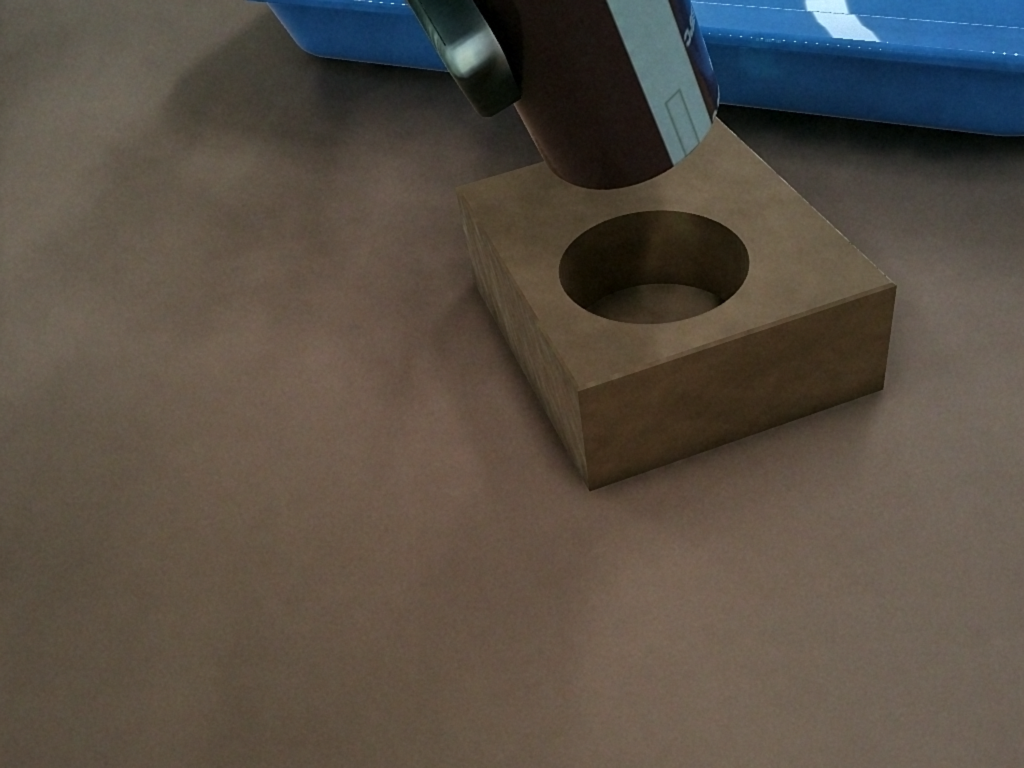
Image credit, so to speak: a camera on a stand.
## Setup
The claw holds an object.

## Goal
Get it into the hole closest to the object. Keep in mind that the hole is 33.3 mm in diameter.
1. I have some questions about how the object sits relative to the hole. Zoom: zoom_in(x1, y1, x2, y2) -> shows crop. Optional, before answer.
zoom_in(330, 0, 900, 570)
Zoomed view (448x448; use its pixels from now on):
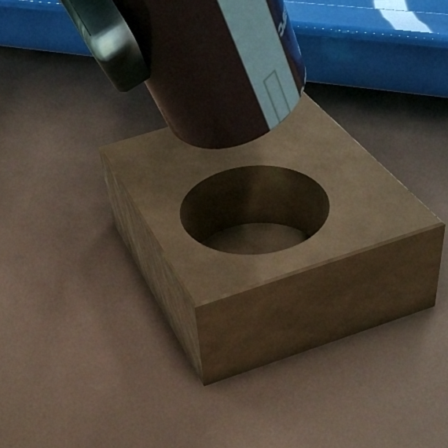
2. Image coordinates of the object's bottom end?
(235, 95)
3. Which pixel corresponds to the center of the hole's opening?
(253, 207)
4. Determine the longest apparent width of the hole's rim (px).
150 px
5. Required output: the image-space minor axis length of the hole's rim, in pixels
88 px
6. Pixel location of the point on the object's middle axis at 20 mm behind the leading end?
(203, 21)
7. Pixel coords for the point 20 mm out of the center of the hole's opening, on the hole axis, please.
(249, 129)
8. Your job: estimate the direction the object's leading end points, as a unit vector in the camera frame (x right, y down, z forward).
[0.38, 0.52, 0.76]
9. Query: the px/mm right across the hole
4.5
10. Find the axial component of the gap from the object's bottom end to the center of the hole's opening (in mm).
26.4 mm
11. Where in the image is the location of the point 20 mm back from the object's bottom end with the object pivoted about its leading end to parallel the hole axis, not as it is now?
(229, 1)
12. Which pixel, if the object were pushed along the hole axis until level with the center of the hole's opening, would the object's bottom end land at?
(241, 198)
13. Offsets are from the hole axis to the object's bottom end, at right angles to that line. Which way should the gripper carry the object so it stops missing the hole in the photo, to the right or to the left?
It should carry it to the right.
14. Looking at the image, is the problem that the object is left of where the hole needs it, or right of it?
It's left of it.
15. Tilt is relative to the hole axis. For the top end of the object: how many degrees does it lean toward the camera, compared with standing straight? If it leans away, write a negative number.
+14°
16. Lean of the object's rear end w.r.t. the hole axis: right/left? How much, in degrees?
left, 15 deg
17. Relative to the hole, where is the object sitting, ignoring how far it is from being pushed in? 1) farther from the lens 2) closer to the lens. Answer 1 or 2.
1
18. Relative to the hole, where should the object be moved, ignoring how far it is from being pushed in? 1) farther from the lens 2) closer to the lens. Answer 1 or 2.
2
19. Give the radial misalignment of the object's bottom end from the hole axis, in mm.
4.3 mm
